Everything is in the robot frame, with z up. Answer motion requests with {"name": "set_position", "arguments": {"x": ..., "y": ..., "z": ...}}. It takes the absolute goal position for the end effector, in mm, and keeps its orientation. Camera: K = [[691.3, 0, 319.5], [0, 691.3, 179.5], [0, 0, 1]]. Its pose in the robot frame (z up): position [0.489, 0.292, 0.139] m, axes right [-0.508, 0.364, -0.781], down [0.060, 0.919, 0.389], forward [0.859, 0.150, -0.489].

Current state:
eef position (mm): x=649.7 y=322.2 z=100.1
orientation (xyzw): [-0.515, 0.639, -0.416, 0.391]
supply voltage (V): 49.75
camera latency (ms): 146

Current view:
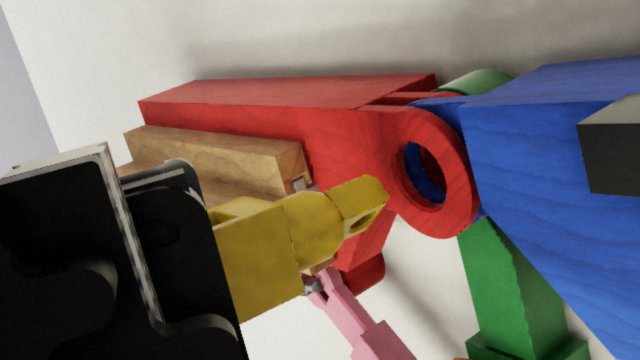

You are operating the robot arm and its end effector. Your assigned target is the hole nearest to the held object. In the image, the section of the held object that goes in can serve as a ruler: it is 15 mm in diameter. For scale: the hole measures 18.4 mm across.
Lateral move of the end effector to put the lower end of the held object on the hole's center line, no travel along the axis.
{"name": "set_position", "arguments": {"x": 642.6, "y": 320.7, "z": 100.1}}
